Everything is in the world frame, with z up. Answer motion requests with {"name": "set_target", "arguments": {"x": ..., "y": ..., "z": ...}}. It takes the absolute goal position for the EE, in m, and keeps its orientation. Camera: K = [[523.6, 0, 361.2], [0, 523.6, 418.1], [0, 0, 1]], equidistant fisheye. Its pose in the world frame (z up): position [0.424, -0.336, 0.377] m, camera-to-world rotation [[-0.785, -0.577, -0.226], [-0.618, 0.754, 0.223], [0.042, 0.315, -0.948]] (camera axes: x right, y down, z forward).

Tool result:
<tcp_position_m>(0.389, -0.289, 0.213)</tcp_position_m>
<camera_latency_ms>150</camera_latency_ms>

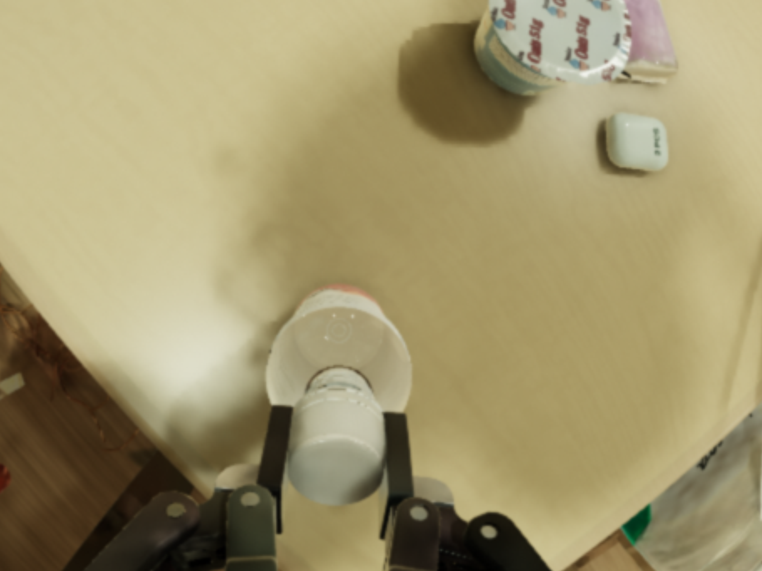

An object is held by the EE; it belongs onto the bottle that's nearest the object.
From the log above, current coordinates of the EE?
(0.389, -0.289, 0.213)
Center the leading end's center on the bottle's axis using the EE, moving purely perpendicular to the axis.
{"name": "set_target", "arguments": {"x": 0.389, "y": -0.290, "z": 0.213}}
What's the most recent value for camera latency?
150 ms
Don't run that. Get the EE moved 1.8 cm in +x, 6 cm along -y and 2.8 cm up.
{"name": "set_target", "arguments": {"x": 0.407, "y": -0.349, "z": 0.241}}
